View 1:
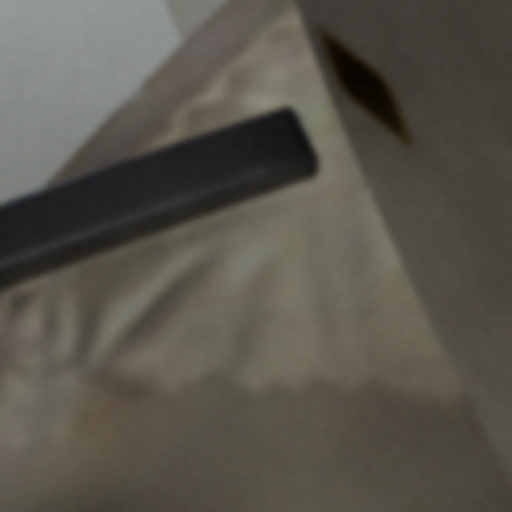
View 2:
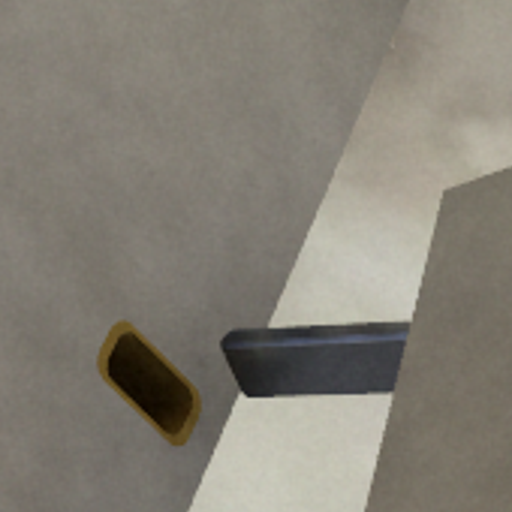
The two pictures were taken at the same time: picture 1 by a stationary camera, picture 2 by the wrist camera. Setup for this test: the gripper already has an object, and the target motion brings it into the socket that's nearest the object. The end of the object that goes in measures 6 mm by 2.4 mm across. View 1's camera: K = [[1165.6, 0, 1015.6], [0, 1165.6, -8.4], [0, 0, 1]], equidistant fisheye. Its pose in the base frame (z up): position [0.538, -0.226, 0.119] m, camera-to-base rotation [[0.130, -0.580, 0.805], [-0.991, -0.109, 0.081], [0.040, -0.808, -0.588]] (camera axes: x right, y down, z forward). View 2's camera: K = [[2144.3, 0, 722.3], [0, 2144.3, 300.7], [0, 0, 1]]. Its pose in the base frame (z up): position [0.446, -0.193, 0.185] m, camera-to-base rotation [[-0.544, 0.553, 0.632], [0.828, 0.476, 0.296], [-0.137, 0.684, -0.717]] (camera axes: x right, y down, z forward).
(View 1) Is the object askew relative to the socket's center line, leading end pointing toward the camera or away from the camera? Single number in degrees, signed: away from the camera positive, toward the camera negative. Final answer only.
-2

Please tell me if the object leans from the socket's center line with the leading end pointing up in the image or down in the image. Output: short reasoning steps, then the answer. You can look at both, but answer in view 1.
Leading end at [307, 138]
20 mm back along its center line: [56, 227]
If it were straight, that would be at [90, 297]
The difference has a component of 77.1 px up in the image
At about 15.01 px/mm, that's 77.1 / 15.01 = 5.1 mm
Its tail end leans asin(5.1 / 20) = 15° that way, so its leading end points down in the image
=> Down

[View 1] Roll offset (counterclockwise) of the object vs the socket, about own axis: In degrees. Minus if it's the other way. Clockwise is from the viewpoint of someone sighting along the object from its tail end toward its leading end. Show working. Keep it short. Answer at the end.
Across its leading end, its midline runs from [294, 111] to [322, 168]
Matched to the socket, that would run from [295, 118] to [320, 160]
So it's rolled about 13° clockwise
=> -13

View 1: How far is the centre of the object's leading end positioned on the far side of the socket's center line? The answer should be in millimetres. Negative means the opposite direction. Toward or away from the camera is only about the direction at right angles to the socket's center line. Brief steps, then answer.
View 1: leading end at [307, 138], socket at [363, 85]
View 2: leading end at [235, 364], socket at [150, 383]
Let g be the gap along the axis, d the offset away from view 1's camera, and s the offset downward in view 1
s ≈ 0.9 mm
In view 1 it looks 5.6 mm out along the axis: 0.96 g + 0.27 d = 5.6
In view 2 it looks 6.9 mm out along the axis: 0.75 g + 0.62 d + 0.23 s = 6.9
Solving: g = 4.2 mm, d = 5.7 mm
=> 5.7
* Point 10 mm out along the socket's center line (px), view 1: [249, 164]
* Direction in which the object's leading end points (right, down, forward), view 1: [0.66, -0.26, 0.71]
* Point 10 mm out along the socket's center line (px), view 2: [240, 347]
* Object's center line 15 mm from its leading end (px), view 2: [381, 357]
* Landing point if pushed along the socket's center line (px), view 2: [198, 379]
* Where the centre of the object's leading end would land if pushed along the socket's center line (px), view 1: [353, 107]
